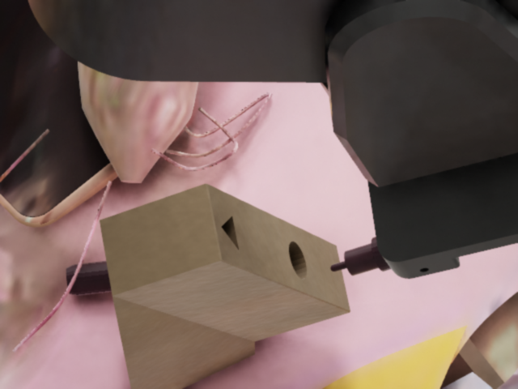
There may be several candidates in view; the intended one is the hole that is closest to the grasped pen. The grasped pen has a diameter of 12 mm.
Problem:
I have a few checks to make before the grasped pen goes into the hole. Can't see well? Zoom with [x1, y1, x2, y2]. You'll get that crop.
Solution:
[250, 230, 380, 360]
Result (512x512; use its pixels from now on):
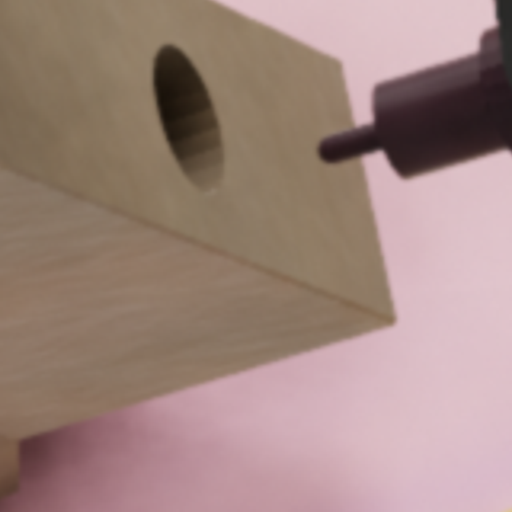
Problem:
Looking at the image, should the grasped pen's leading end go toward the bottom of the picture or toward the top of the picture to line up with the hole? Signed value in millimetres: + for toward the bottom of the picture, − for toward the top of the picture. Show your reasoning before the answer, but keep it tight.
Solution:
Leading end at (318, 154), hole at (189, 119)
Gap along the axis ≈ 10.5 mm
Pushed straight in, it lands at (209, 188)
Its miss has a component of 72.3 px toward the bottom of the picture
Scale that way ≈ 11.55 px/mm
Offset = 72.3 / 11.55 = 6.3 mm
Answer: -6.3
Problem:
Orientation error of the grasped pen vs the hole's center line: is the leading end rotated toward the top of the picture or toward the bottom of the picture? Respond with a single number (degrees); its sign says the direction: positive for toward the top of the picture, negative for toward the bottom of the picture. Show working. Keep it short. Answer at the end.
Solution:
Leading end at (318, 154)
10 mm back along its center line: (423, 121)
If it were straight, that would be at (423, 120)
The difference has a component of 0.9 px toward the bottom of the picture
At about 11.7 px/mm, that's 0.9 / 11.7 = 0.1 mm
Its tail end leans asin(0.1 / 10) = 1° that way, so its leading end points toward the top of the picture
Answer: 1
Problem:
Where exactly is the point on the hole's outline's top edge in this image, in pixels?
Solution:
(165, 44)
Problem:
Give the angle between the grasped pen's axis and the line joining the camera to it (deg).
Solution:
70°
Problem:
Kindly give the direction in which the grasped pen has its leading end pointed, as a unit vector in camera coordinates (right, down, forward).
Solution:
[-0.88, 0.29, 0.36]
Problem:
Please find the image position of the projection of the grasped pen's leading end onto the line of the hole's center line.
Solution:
(297, 84)
